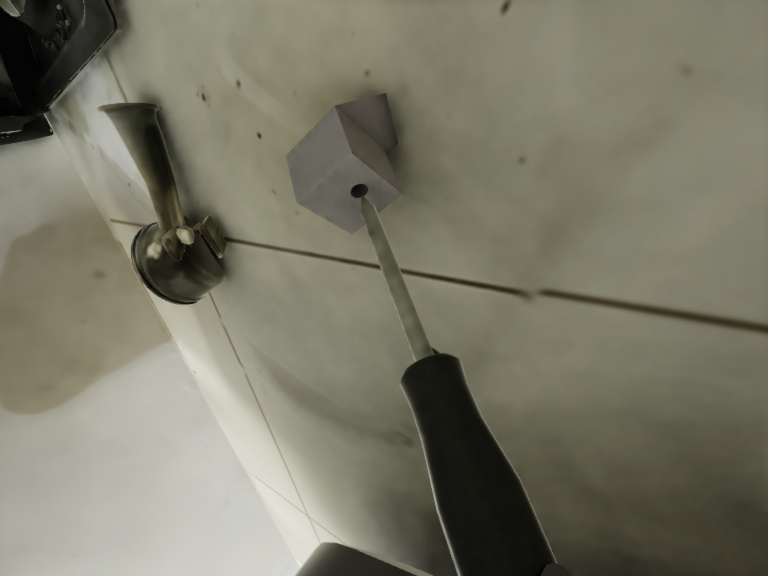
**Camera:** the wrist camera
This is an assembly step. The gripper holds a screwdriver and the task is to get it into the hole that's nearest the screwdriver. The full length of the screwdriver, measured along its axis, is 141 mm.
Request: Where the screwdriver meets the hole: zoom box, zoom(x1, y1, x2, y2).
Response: zoom(280, 120, 420, 260)
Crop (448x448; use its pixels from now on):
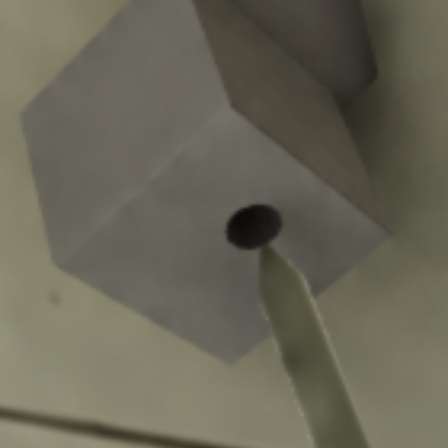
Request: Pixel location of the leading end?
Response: [266, 247]
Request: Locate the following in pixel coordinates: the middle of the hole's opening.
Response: [253, 227]
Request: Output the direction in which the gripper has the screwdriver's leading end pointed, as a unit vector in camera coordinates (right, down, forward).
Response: [-0.29, -0.81, 0.52]
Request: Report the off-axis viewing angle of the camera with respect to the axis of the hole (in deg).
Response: 44°
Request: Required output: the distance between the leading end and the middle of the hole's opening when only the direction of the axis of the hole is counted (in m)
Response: 0.0067 m
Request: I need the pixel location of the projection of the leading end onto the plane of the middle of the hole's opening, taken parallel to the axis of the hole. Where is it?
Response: [250, 204]
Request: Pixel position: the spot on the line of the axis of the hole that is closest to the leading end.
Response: [269, 270]
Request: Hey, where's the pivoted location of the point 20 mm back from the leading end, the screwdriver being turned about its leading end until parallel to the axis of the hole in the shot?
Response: [317, 392]
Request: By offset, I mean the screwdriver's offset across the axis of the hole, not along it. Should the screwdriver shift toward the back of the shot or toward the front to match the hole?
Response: Toward the back
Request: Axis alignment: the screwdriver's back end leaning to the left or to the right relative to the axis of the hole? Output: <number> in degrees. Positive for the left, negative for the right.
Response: -1
